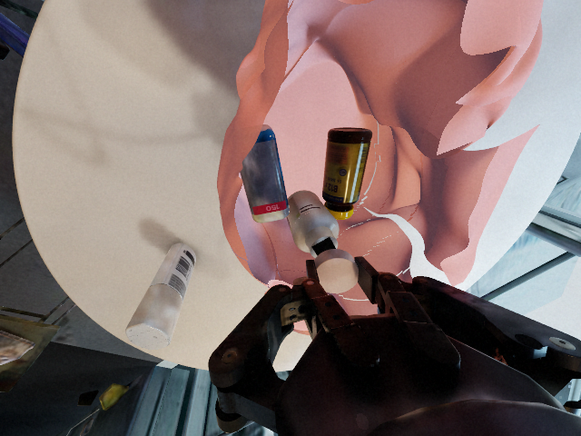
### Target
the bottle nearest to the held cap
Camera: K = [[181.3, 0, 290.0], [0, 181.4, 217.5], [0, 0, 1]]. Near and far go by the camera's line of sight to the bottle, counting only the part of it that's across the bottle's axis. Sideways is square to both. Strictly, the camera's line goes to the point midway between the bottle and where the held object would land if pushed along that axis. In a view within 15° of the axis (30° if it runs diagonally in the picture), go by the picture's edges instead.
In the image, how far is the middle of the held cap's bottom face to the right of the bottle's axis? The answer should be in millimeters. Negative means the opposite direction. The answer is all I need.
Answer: -0.8
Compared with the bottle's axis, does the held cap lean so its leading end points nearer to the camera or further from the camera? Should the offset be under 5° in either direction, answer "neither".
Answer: Further
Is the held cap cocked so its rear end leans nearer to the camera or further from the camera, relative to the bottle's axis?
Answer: Nearer
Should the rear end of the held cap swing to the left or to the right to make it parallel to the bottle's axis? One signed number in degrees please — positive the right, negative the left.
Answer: 8
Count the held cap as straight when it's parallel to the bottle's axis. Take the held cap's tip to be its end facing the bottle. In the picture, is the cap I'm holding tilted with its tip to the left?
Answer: No
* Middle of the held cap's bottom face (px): (333, 266)
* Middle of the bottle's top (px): (324, 248)
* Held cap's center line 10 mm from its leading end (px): (335, 274)
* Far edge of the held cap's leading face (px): (341, 281)
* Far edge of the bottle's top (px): (329, 256)
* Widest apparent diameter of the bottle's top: 29 px
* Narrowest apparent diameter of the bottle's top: 21 px
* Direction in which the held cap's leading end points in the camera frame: [0.03, -0.39, 0.92]
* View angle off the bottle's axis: 46°
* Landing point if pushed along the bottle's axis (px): (323, 248)
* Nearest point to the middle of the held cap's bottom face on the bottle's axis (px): (334, 266)
